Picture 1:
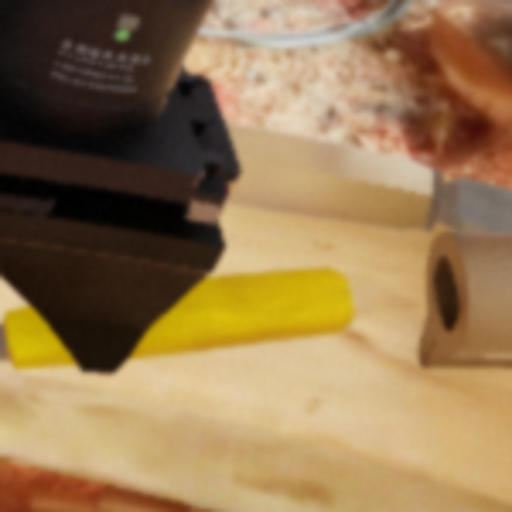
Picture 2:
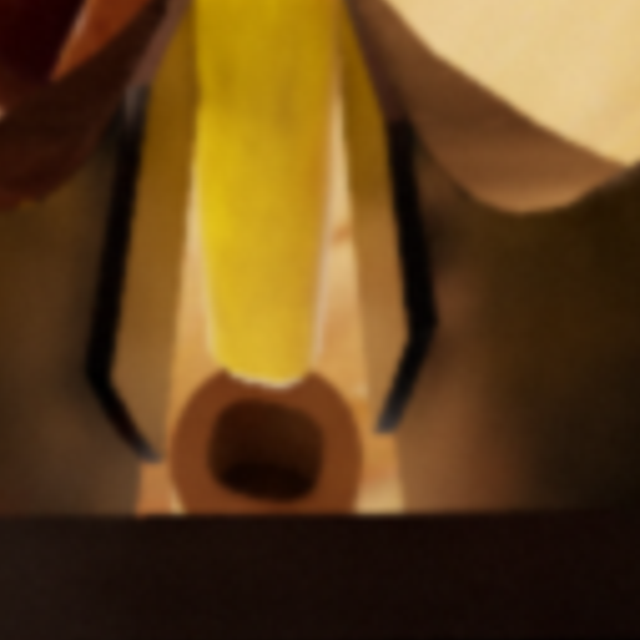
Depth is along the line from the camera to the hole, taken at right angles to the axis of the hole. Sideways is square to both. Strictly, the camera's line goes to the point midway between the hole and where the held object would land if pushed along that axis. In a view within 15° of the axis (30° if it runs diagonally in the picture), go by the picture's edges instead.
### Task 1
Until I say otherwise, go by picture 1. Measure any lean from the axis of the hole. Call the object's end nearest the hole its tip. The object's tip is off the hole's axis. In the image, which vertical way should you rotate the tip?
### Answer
Down

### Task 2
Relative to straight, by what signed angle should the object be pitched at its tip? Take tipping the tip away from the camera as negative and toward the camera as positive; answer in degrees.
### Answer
-3°

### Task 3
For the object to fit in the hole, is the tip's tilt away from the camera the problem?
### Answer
No

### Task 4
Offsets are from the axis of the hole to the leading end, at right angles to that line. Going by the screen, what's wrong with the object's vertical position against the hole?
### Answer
It's low

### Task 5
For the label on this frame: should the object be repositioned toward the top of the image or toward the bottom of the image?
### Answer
Top

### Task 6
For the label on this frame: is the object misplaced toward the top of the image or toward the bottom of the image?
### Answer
Bottom
